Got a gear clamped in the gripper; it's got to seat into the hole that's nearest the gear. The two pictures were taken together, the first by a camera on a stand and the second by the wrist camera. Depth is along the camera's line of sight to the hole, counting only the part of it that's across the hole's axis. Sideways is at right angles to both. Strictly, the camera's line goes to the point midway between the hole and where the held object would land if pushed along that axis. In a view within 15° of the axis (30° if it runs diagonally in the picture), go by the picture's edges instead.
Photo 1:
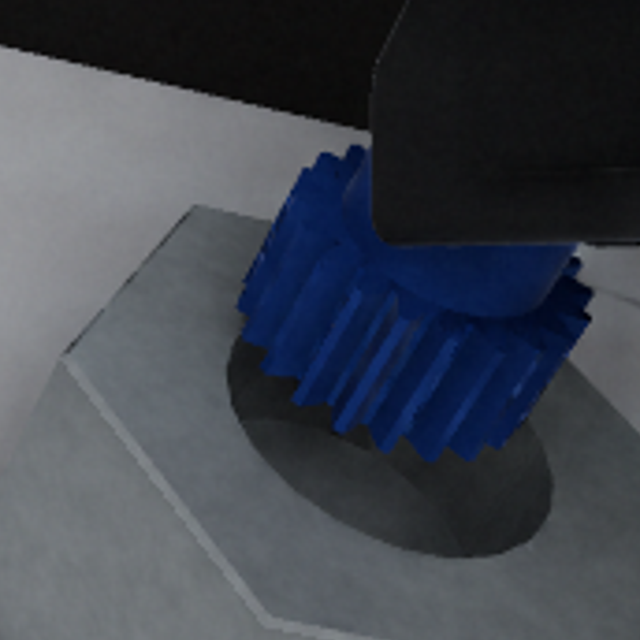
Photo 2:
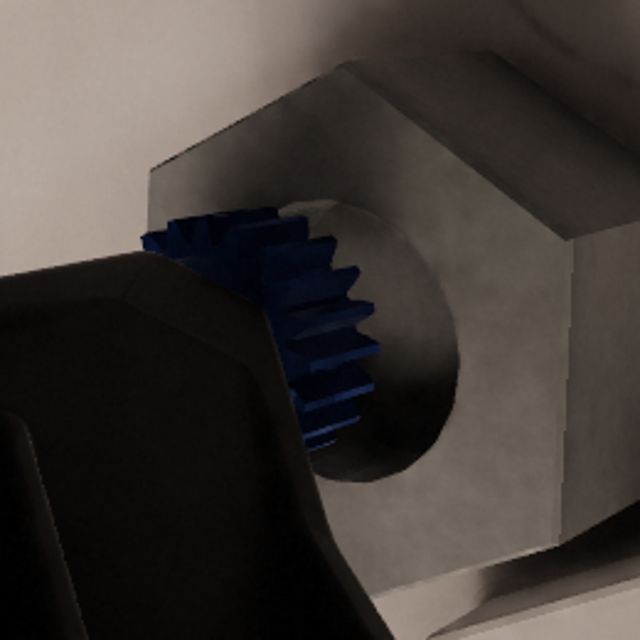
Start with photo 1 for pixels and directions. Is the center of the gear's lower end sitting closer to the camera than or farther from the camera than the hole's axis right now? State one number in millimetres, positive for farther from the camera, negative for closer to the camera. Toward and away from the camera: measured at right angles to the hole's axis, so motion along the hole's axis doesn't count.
+1.1

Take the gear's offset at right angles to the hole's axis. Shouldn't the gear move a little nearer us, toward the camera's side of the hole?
Yes

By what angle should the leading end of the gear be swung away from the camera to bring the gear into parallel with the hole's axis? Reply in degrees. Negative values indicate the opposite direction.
+1

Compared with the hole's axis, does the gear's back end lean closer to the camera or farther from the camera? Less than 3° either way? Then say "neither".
neither

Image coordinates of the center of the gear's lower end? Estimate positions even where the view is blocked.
(379, 352)

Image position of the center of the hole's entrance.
(389, 425)

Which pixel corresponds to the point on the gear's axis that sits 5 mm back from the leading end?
(409, 302)

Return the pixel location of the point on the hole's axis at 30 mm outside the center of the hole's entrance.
(592, 108)

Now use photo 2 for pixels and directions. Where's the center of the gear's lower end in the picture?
(273, 329)

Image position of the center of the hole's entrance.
(330, 340)

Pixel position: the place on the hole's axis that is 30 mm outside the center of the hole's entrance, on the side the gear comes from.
(123, 402)

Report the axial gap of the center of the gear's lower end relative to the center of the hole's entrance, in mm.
4.4

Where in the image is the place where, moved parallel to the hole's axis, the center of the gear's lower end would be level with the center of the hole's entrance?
(299, 321)

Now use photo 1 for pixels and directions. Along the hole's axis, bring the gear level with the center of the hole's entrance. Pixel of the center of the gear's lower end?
(353, 394)
